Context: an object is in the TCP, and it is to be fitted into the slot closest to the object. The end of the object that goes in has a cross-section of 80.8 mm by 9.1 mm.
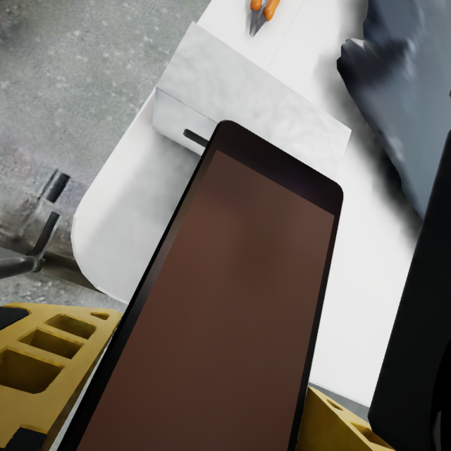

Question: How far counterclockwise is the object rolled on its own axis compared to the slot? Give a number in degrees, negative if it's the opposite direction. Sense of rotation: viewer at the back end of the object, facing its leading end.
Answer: 1.8
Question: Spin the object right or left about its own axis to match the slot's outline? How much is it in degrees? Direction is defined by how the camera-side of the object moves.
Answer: 1.8 deg right
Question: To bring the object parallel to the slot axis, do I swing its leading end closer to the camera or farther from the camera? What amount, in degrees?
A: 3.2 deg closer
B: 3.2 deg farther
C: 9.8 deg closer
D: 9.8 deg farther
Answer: C
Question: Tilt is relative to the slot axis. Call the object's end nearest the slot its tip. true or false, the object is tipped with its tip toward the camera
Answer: false
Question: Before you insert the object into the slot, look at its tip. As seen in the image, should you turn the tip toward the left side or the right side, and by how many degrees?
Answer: The right side, 1.5 degrees
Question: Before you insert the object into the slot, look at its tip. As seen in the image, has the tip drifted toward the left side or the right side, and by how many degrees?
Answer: The left side, 1.5 degrees
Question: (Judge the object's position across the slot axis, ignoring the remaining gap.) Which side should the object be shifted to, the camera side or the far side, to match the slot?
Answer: The far side, 29.9 mm.
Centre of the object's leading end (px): (284, 156)
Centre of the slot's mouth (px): (239, 162)
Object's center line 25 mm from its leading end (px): (272, 192)
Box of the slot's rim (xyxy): [182, 127, 293, 192]
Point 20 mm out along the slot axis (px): (228, 188)
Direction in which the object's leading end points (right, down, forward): [0.33, -0.86, 0.39]
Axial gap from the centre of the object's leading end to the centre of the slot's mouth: 0.0014 m
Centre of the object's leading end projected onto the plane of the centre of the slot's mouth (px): (285, 154)
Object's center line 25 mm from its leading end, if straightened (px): (269, 195)
